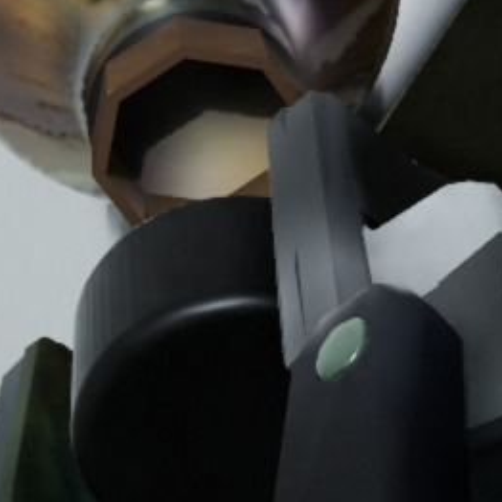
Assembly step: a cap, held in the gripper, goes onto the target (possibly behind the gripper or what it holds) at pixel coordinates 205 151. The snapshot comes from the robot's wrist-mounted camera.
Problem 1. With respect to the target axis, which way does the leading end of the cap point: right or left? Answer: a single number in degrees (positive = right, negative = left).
4

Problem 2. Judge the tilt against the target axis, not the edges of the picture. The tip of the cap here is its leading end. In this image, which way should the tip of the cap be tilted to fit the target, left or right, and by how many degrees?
Left, 4 degrees

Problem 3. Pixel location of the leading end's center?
(236, 329)

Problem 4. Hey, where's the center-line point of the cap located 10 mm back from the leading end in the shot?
(241, 400)

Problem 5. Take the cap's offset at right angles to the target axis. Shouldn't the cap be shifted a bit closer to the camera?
Yes

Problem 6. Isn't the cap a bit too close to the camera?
No

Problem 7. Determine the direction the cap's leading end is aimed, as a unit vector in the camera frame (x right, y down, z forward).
[-0.07, -0.42, 0.90]

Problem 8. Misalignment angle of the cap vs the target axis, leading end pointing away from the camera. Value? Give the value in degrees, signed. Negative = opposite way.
-7

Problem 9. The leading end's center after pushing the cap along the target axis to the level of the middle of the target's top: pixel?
(212, 213)
